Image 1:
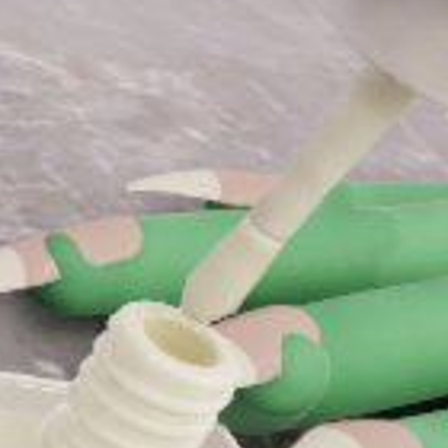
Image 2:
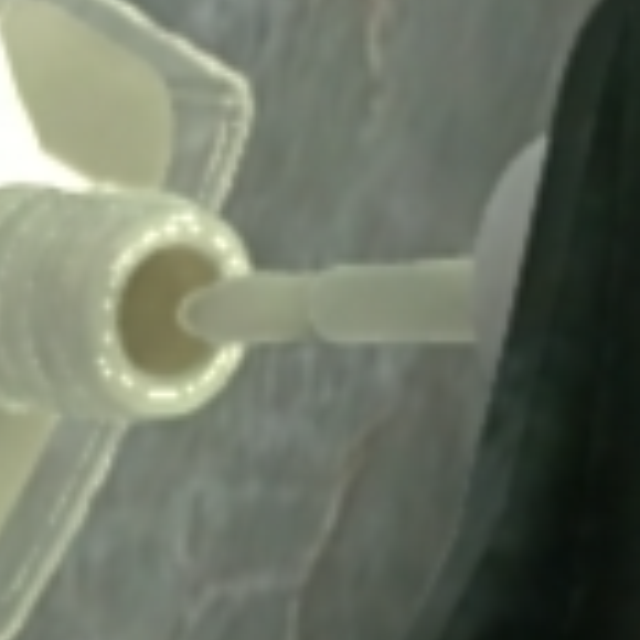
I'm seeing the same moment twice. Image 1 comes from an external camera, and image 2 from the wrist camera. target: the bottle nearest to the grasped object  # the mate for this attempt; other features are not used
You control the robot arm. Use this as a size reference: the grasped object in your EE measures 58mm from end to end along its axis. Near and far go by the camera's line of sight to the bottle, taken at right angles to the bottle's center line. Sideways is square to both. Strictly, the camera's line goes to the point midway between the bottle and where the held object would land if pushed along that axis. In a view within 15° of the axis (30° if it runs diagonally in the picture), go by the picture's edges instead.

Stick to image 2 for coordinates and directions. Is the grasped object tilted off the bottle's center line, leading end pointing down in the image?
Yes
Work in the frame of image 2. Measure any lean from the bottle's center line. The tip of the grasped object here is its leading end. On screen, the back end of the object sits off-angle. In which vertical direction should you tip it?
Down
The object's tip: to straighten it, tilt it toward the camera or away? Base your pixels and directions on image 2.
Away, by 3°.
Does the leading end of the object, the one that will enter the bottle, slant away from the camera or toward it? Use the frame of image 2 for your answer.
toward
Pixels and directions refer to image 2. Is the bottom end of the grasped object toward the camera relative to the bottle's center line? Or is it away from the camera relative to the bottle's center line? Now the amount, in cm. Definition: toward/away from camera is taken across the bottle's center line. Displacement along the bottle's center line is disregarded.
0.05 cm toward
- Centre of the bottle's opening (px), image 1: (181, 340)
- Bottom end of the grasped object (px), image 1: (192, 316)
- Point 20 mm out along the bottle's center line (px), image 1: (311, 152)
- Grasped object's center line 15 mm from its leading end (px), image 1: (305, 182)
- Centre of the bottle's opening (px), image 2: (173, 312)
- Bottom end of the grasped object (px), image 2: (195, 310)
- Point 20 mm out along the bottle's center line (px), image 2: (434, 336)
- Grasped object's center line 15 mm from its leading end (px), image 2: (403, 302)
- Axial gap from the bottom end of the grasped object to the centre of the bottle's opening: 0.23 cm
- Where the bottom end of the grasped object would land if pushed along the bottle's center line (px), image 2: (167, 307)
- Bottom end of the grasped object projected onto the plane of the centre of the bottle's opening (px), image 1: (178, 335)
